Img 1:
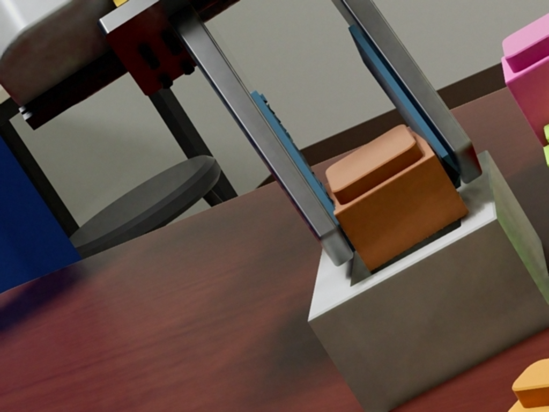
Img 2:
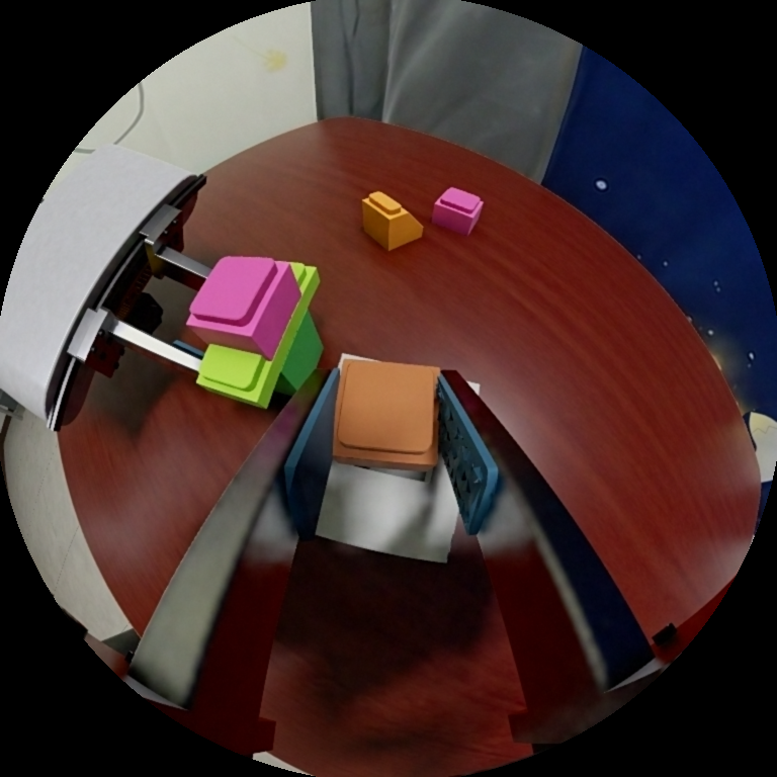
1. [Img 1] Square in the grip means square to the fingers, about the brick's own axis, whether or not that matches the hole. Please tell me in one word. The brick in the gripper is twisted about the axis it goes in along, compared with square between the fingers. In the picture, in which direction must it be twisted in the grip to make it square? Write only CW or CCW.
CCW
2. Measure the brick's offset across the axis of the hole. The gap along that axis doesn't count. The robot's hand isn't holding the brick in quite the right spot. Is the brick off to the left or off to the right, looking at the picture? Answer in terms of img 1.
It's off to the right.
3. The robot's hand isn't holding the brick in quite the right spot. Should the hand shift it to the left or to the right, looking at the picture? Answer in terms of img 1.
It should shift it to the left.
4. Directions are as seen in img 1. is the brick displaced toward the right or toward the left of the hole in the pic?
toward the right
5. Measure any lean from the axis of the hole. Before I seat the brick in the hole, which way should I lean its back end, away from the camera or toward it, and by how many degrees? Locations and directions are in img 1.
Away from the camera, by 3.7 degrees.
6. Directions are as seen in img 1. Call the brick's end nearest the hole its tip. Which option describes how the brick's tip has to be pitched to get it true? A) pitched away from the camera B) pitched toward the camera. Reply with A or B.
B
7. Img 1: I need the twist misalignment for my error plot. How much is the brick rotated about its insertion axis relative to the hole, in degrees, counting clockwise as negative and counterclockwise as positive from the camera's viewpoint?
7.9°
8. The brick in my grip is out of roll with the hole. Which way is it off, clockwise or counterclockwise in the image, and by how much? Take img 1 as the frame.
Counterclockwise, by 7.9°.
